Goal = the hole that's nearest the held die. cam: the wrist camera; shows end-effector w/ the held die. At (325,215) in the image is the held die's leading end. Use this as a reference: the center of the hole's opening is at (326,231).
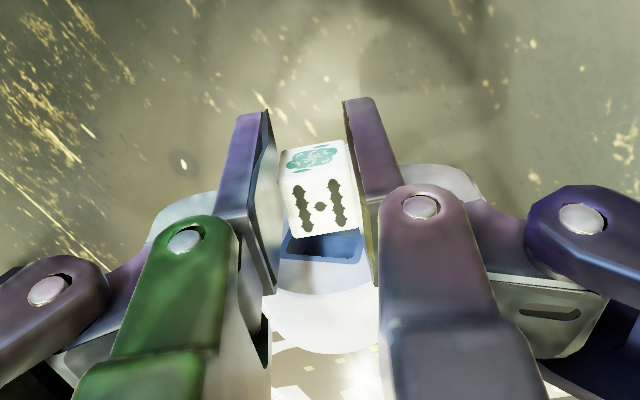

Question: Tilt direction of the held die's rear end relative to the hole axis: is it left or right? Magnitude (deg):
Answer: Left, 1°
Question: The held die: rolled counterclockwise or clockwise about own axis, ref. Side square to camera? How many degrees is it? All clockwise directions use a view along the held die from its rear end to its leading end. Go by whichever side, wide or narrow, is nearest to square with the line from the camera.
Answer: Clockwise, 4°
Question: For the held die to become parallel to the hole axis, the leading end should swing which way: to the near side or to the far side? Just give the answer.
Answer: Far side
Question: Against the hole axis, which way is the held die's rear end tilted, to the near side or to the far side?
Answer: Far side
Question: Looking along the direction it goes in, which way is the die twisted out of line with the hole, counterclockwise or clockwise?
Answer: It's twisted 18° counterclockwise out of line.
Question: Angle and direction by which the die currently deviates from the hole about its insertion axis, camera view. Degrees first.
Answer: 18° counterclockwise
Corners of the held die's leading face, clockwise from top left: (294,203), (354,193), (361,229), (292,241)
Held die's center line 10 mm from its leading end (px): (318,180)
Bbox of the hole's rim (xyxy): [283, 208, 366, 259]
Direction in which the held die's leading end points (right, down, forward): [0.18, 0.83, 0.52]
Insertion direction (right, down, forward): [0.16, 0.79, 0.60]
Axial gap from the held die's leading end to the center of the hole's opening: 5.2 mm
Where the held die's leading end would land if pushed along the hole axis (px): (328,231)
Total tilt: 5°
